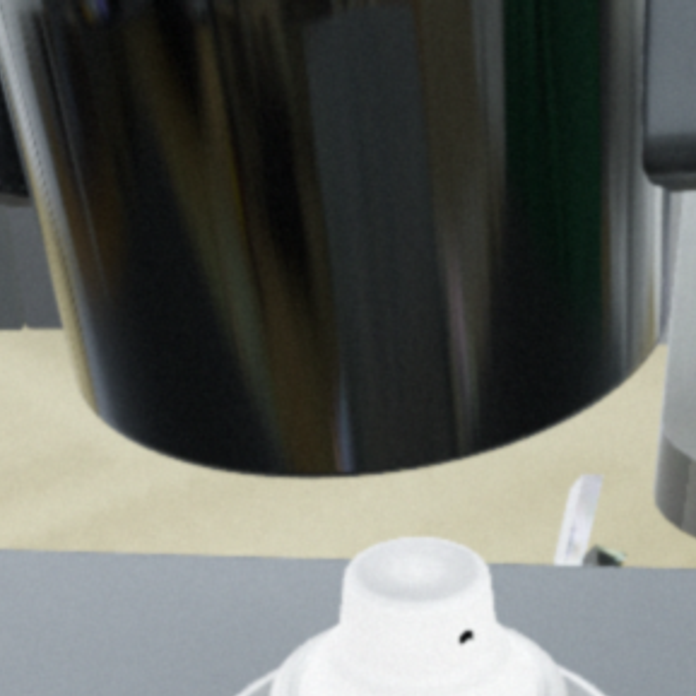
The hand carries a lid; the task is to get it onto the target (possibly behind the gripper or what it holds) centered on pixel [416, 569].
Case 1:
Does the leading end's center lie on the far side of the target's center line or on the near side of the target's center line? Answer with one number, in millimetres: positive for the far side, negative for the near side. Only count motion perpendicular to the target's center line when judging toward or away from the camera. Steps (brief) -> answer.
Leading end at [367, 317], target at [416, 569]
Gap along the axis ≈ 28.5 mm
Pushed straight on, it lands at [374, 591]
Its miss has a component of 21.6 px to the near side
Scale that way ≈ 5.11 px/mm
Offset = 21.6 / 5.11 = 4.2 mm
Final answer: -4.2

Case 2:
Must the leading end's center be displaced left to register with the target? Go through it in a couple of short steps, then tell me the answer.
Leading end at [367, 317], target at [416, 569]
Gap along the axis ≈ 28.5 mm
Pushed straight on, it lands at [374, 591]
Its miss has a component of 42.3 px left
Scale that way ≈ 9.85 px/mm
Offset = 42.3 / 9.85 = 4.3 mm
Final answer: No

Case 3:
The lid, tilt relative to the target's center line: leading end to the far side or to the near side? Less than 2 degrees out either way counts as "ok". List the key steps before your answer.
Leading end at [367, 317]
20 mm back along its center line: [340, 87]
If it were straight, that would be at [360, 79]
The difference has a component of 5.5 px to the near side
At about 3.29 px/mm, that's 5.5 / 3.29 = 1.7 mm
Its tail end leans asin(1.7 / 20) = 5° that way, so its leading end points to the far side
Final answer: Far side

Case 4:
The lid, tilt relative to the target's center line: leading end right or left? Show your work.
Leading end at [367, 317]
20 mm back along its center line: [340, 87]
If it were straight, that would be at [360, 79]
The difference has a component of 19.5 px left
At about 12.36 px/mm, that's 19.5 / 12.36 = 1.6 mm
Its tail end leans asin(1.6 / 20) = 5° that way, so its leading end points right
Final answer: Right

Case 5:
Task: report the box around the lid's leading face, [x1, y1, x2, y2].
[76, 193, 666, 479]
